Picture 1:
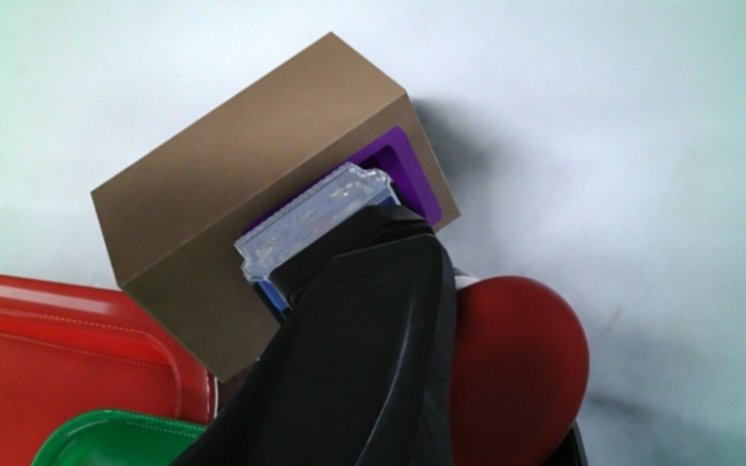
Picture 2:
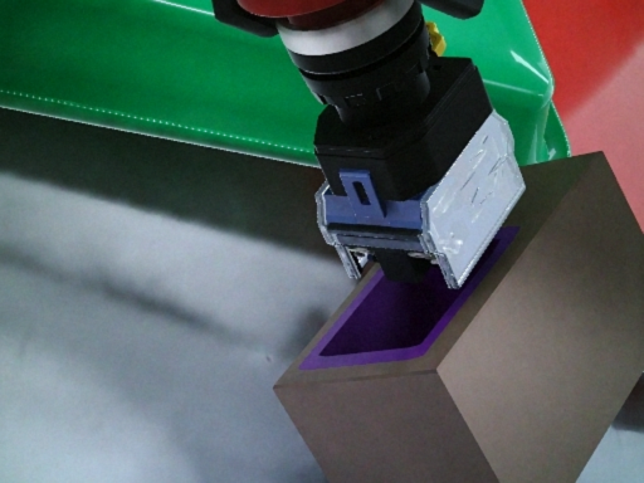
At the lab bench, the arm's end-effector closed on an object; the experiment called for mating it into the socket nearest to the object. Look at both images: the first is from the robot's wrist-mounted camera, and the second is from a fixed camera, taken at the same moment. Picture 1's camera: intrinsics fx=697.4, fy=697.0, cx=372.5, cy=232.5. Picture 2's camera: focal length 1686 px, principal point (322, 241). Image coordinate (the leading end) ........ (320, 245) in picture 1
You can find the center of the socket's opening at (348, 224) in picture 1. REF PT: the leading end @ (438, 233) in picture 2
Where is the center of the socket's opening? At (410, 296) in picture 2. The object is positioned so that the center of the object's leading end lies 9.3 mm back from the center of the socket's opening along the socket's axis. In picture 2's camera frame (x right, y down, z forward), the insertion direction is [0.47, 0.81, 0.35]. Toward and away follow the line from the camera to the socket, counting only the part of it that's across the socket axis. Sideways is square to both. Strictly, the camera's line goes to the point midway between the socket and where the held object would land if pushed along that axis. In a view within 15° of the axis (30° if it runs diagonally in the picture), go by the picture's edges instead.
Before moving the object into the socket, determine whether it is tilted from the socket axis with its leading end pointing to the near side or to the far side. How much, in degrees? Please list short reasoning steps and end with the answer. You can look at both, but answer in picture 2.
If it were straight, the object would be seen about 68° from end-on
It's seen about 55° from end-on
Its back end leans 68 - 55 = 13° to the near side, so its leading end points to the far side
Answer: 13° to the far side

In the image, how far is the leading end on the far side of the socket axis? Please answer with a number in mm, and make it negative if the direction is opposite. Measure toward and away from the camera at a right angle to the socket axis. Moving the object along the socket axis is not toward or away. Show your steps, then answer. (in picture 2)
Picture 2: leading end at (438, 233), socket at (410, 296)
Picture 1: leading end at (320, 245), socket at (348, 224)
Let g be the gap along the axis, d the offset away from picture 2's camera, and s the offset to the right in picture 2
s ≈ 11.9 mm
In picture 2 it looks 9.0 mm out along the axis: 0.92 g + 0.4 d - 0.01 s = 9.0
In picture 1 it looks -8.5 mm across the axis (right is positive): -0.79 d - 0.62 s = -8.5
Solving: g = 9.3 mm, d = 1.4 mm
Answer: 1.4

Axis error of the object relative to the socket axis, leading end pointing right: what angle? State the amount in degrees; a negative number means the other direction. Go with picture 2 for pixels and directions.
-5

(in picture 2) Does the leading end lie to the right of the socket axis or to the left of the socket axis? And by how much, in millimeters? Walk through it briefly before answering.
Leading end at (438, 233), socket at (410, 296)
Gap along the axis ≈ 9.3 mm
Pushed straight in, it lands at (457, 268)
Its miss has a component of 54.7 px right
Scale that way ≈ 4.61 px/mm
Offset = 54.7 / 4.61 = 11.9 mm
Answer: 11.9 mm right

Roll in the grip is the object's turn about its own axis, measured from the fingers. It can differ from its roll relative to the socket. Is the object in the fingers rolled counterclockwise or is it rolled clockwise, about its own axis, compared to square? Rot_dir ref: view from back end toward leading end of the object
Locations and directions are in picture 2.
clockwise

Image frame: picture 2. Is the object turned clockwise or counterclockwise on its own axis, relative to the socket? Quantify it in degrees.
2° clockwise

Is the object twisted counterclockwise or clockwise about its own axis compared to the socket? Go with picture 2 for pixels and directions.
clockwise
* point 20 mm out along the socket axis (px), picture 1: (383, 267)
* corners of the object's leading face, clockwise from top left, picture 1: (232, 243), (348, 160), (399, 248), (294, 327)
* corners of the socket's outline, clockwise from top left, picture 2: (401, 253), (504, 236), (421, 346), (315, 357)
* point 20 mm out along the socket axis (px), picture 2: (368, 221)
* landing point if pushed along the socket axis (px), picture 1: (306, 226)

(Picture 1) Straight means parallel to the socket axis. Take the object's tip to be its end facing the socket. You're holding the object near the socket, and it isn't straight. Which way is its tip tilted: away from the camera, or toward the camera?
away
